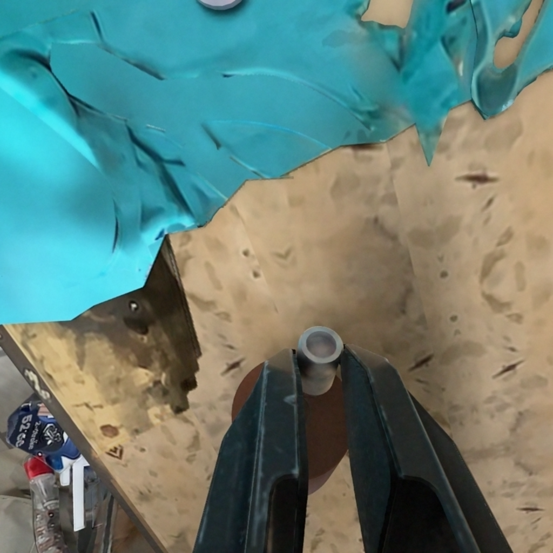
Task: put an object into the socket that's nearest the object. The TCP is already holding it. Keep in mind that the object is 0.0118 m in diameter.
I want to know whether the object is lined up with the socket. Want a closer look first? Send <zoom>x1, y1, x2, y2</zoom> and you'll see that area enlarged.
<zoom>210, 320, 370, 480</zoom>
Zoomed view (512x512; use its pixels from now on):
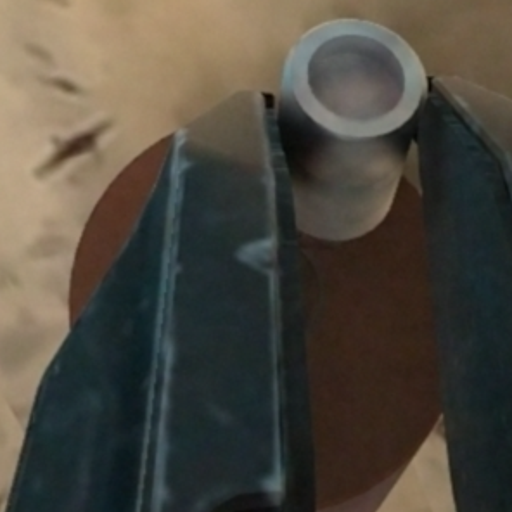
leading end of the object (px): [315, 246]
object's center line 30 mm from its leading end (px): [348, 106]
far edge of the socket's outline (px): [278, 238]
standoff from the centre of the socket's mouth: 26.8 mm
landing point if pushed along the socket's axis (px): [293, 330]
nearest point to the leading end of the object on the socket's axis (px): [283, 200]

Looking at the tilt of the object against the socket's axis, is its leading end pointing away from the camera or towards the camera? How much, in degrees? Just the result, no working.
towards, 0.6°

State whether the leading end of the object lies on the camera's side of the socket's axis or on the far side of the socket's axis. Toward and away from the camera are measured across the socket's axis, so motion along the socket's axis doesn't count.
camera's side

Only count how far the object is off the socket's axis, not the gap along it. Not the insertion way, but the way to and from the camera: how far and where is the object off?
4.0 mm too close to the camera
